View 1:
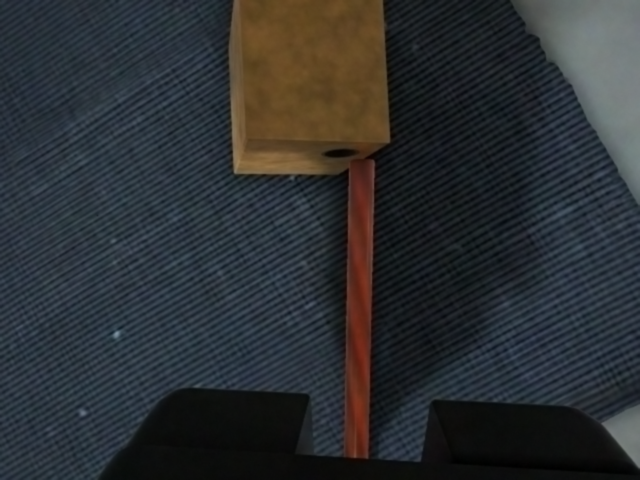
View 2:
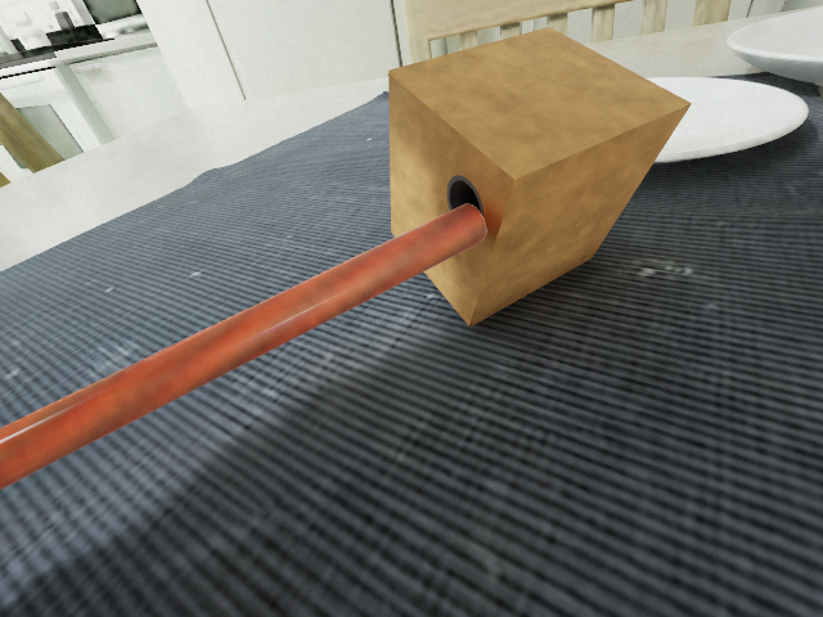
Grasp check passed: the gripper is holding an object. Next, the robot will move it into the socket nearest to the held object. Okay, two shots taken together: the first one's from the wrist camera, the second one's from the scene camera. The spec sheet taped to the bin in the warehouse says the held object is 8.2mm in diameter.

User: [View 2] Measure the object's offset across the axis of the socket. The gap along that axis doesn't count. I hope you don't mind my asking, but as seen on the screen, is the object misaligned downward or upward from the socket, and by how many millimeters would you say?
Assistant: Downward, 4.1 mm

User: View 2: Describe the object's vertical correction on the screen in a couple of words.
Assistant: Move it up

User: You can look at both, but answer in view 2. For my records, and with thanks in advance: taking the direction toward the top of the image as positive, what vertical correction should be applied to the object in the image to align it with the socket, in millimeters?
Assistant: +4.1 mm

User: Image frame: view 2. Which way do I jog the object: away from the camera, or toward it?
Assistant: away

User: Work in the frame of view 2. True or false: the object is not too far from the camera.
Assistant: True

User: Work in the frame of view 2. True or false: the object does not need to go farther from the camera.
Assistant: False

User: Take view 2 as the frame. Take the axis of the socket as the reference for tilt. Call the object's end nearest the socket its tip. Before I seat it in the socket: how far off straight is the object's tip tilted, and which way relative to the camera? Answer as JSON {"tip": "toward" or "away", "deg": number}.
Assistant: {"tip": "toward", "deg": 6}

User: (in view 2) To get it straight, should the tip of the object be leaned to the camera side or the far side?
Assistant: Lean it 6° to the far side.

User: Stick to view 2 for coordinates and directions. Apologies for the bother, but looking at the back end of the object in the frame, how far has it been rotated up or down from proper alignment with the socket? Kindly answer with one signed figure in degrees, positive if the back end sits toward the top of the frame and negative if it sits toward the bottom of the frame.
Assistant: -2°

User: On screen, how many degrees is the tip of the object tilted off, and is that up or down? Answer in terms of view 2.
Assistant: 2°, up
